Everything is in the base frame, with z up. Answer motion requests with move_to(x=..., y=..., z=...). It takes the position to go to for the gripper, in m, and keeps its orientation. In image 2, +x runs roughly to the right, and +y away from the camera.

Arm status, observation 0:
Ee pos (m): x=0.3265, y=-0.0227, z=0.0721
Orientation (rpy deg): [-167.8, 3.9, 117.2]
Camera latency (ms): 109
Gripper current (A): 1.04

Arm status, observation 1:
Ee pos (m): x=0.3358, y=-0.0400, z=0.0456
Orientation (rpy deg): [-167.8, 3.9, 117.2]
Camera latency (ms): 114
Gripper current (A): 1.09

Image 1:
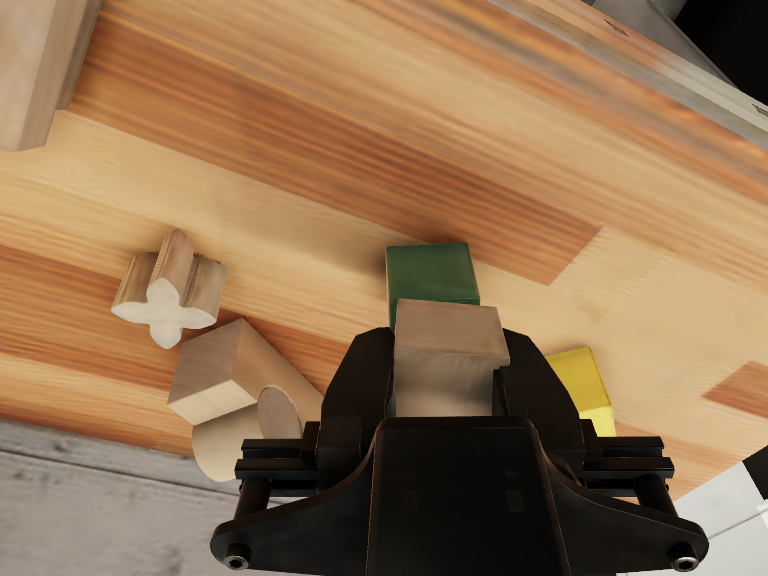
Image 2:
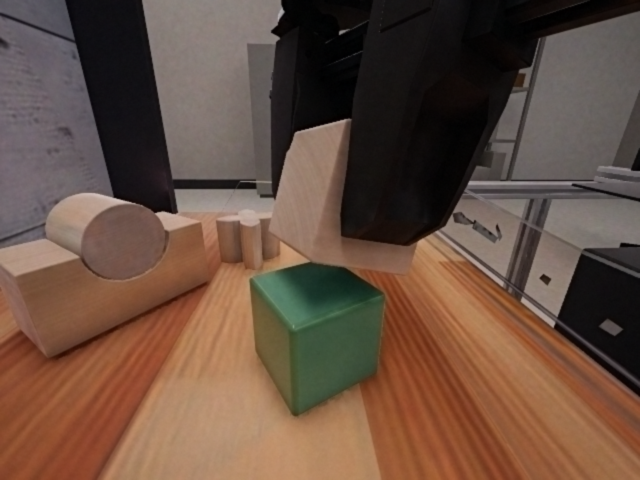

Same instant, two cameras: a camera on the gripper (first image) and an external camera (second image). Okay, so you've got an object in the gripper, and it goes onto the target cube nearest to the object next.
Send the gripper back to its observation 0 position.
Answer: move_to(x=0.3265, y=-0.0227, z=0.0721)

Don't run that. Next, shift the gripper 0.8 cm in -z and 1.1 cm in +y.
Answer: move_to(x=0.3358, y=-0.0290, z=0.0376)
